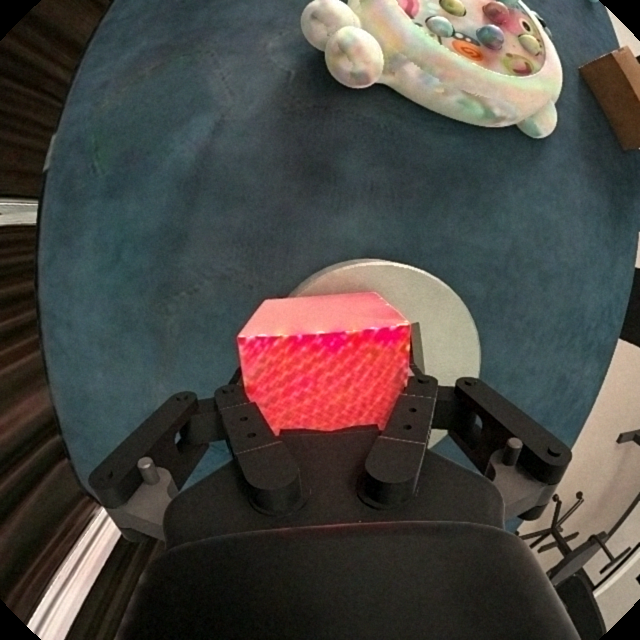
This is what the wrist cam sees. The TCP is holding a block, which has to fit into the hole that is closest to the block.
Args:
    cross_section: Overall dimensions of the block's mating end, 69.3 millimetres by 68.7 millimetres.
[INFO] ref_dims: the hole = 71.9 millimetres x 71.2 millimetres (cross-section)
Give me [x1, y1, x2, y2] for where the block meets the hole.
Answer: [150, 170, 490, 510]
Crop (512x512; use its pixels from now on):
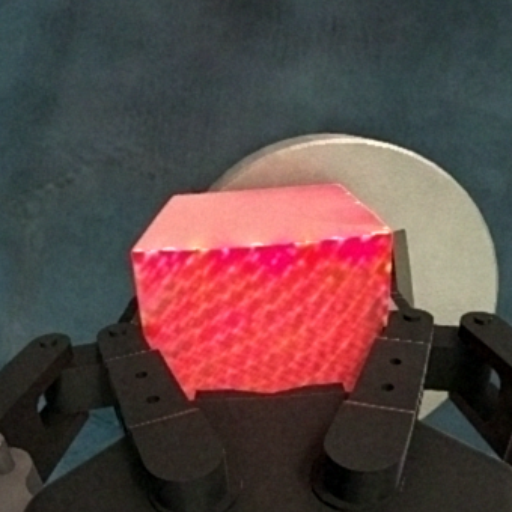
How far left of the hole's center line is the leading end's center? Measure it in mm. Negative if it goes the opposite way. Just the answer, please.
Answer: 27.3
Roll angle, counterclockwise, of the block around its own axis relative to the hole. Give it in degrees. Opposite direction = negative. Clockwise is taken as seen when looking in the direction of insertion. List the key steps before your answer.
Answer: Across its leading end, its midline runs from (180, 274) to (341, 264)
Matched to the hole, that would run from (183, 287) to (339, 251)
So it's rolled about 10° clockwise
Answer: -10
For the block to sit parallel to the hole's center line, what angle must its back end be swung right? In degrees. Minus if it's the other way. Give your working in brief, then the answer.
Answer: Leading end at (260, 269)
50 mm back along its center line: (263, 326)
If it were straight, that would be at (264, 324)
The difference has a component of 1.2 px left
At about 3.17 px/mm, that's 1.2 / 3.17 = 0.4 mm
Its back end leans asin(0.4 / 50) = 0° that way
Answer: 0
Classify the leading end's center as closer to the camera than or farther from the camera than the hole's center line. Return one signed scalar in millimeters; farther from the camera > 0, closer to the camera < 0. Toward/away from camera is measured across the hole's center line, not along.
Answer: -34.8
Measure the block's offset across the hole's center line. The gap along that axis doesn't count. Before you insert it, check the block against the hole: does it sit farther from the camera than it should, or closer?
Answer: Closer
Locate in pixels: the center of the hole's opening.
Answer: (340, 321)
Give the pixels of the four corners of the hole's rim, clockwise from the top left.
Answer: (243, 267), (405, 228), (420, 365), (280, 400)
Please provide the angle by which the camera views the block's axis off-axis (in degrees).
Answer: 21°
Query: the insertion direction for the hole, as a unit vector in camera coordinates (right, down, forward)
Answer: [-0.01, -0.25, 0.97]
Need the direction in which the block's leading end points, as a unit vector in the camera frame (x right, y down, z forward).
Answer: [-0.01, -0.26, 0.97]
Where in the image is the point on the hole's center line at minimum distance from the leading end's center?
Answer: (340, 323)
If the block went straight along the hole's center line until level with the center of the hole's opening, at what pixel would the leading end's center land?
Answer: (260, 269)
